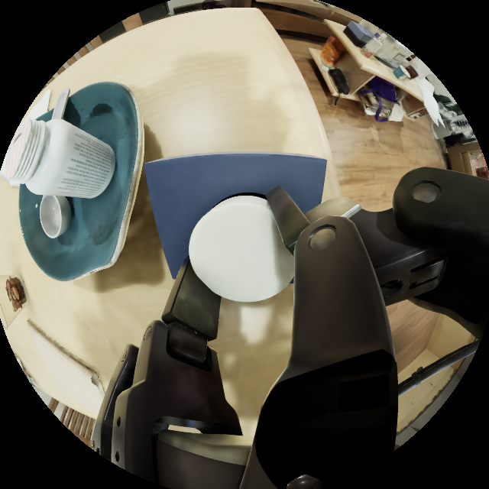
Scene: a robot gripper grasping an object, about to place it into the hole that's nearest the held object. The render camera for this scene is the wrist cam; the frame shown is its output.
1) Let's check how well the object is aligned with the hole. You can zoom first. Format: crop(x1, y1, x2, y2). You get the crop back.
crop(170, 170, 350, 350)
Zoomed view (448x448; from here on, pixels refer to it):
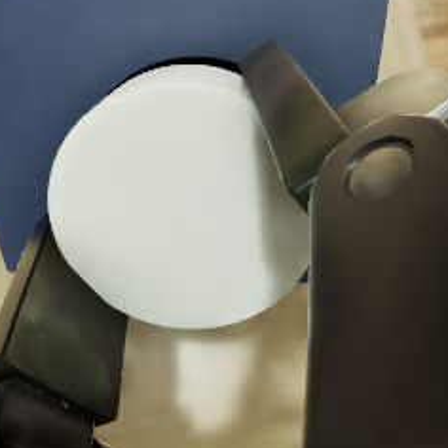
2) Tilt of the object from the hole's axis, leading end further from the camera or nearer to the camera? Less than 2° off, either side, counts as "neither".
further
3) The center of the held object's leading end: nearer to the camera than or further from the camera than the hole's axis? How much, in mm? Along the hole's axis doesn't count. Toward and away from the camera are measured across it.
0.2 mm nearer
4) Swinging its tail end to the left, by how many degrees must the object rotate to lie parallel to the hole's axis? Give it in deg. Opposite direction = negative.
-4.1
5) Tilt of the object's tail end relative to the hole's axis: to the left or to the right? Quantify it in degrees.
4.1° left
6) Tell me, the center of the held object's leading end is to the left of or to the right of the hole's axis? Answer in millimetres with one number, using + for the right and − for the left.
-0.9
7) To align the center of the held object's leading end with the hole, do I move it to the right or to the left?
right
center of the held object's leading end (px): x=191, y=181
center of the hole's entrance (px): x=196, y=166
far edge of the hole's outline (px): x=191, y=251
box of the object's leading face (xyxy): [78, 64, 308, 277]
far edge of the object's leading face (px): x=184, y=277
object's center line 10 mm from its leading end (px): x=185, y=205
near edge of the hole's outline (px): x=202, y=56
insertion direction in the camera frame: [0.04, -0.55, 0.84]
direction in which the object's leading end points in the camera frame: [0.11, -0.40, 0.91]
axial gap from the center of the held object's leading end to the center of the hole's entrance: 6.1 mm
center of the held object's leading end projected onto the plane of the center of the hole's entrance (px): x=192, y=165
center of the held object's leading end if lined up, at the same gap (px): x=195, y=183
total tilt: 10.1°
